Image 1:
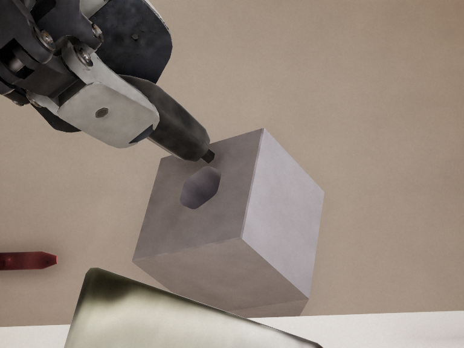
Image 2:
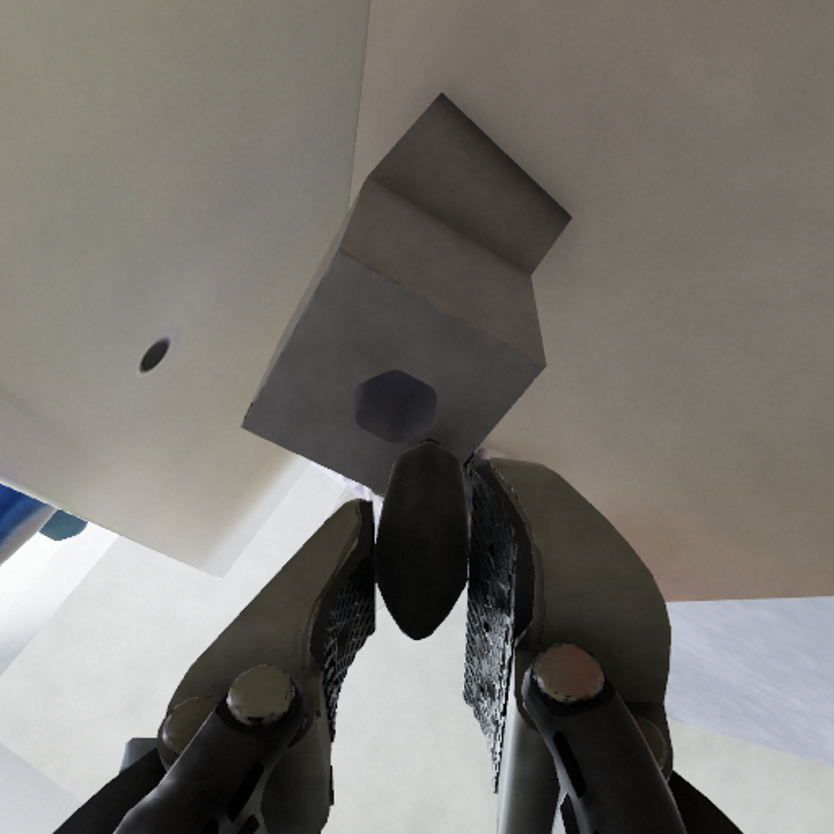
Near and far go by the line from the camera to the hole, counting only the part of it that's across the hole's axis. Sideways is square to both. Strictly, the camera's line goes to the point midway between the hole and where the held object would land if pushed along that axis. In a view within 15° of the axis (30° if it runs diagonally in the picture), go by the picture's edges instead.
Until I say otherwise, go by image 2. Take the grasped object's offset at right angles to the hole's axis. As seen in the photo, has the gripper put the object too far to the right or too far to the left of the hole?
It has put it too far to the right.
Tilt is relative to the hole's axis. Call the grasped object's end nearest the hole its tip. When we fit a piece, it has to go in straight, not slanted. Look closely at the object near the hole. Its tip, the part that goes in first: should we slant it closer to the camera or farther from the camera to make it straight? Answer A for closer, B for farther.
A
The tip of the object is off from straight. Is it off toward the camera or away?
away
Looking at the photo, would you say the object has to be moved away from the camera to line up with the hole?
No
